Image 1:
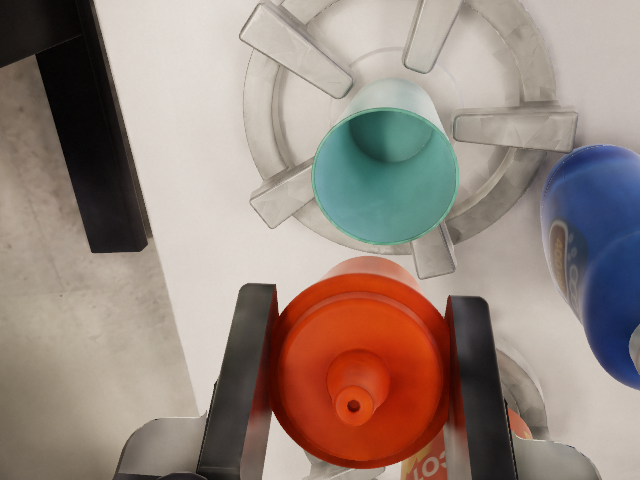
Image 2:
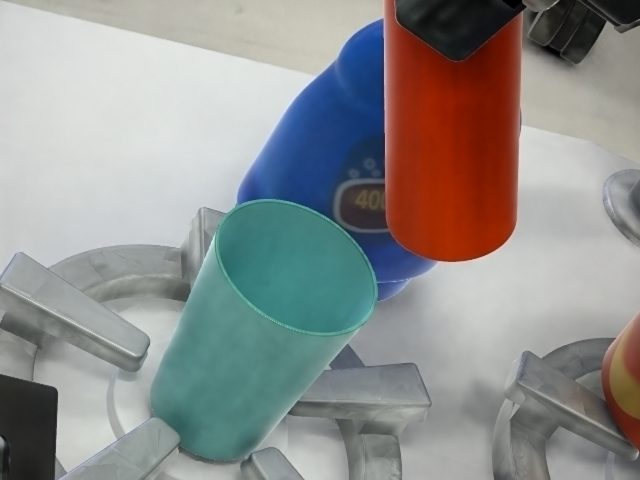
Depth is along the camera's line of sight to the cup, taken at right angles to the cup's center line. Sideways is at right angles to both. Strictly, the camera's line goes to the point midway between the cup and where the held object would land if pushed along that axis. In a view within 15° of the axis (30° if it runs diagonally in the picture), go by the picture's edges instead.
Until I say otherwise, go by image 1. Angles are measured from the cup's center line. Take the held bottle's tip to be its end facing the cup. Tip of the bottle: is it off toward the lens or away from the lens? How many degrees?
Away from the lens, 25.7°
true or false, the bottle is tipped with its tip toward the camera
false
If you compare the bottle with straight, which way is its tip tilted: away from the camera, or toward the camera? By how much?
Away from the camera, 25.7 degrees
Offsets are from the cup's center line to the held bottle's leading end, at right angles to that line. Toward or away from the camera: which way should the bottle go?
Toward the camera
